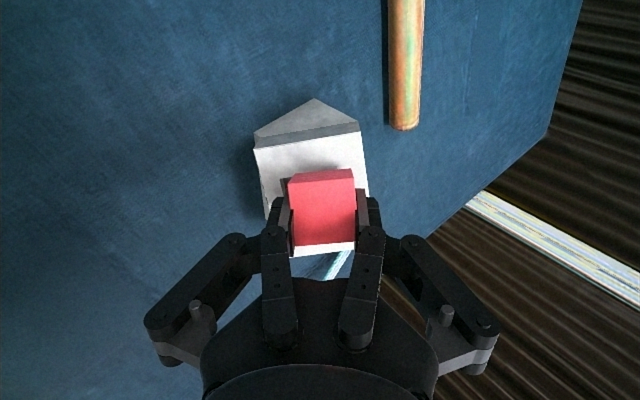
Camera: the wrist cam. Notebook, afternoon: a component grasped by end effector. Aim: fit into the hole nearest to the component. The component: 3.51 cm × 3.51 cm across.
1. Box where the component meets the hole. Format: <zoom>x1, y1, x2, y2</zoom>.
<zoom>250, 120, 400, 270</zoom>
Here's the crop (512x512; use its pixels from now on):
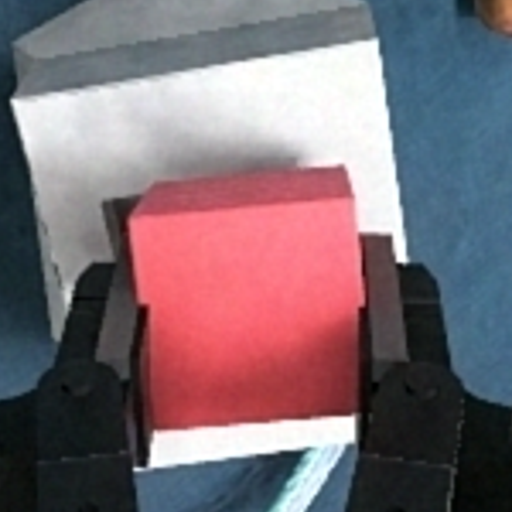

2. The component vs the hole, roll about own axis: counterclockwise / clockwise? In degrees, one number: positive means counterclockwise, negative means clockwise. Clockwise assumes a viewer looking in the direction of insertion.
-4

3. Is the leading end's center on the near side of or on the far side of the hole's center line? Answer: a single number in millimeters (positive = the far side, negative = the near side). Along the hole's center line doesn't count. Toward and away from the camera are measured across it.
-7.2

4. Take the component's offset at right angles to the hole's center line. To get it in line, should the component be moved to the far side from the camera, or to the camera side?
To the far side from the camera, 7.2 mm.

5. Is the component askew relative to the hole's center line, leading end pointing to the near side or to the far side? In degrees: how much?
13 deg to the far side

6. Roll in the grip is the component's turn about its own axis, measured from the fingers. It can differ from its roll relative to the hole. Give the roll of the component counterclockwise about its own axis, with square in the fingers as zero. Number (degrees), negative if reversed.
6

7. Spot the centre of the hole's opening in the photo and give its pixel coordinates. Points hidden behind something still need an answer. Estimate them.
(217, 275)

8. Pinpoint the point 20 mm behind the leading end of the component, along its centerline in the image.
(254, 294)

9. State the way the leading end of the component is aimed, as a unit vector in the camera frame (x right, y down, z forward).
[0.04, -0.22, 0.97]

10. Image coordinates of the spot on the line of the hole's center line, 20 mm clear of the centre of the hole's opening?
(211, 324)

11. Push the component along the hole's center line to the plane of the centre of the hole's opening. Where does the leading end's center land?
(258, 244)

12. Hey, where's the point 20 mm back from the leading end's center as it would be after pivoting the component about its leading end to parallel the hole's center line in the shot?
(255, 319)
